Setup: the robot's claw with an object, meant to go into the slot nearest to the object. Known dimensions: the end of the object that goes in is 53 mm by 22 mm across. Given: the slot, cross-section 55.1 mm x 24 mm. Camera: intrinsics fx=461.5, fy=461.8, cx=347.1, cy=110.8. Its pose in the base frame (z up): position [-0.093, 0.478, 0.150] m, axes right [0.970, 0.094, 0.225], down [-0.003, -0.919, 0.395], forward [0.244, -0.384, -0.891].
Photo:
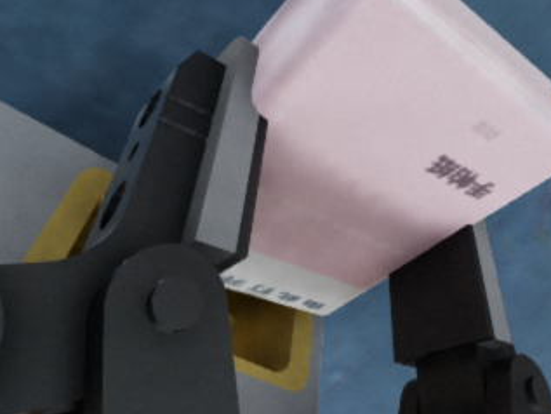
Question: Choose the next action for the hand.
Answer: Swing the object's back end 4.3 deg down in the image, pivoting on its leading end. Turn it 6.8 deg clockwise, as seen from its back end. Shift the object 1 mm down in the image and 8 mm towards the camera. Then push it straight in.

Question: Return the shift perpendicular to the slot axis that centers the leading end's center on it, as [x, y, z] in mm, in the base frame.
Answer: [-4.4, 0.3, 6.3]

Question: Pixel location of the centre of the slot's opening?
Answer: x=200, y=282

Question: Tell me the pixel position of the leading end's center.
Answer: x=236, y=251

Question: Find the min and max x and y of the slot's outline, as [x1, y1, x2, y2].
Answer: [51, 182, 298, 377]

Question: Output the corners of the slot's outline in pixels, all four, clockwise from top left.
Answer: x=108, y=182, x=298, y=281, x=287, y=377, x=51, y=282

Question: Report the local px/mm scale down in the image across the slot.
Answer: 4.5

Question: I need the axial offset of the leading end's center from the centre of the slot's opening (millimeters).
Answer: 6 mm

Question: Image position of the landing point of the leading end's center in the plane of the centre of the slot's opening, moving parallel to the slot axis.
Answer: x=220, y=262

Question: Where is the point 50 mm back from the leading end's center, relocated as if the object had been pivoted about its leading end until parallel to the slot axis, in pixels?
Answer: x=396, y=140

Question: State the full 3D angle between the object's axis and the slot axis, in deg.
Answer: 4.3 deg

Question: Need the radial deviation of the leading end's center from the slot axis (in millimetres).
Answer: 8 mm
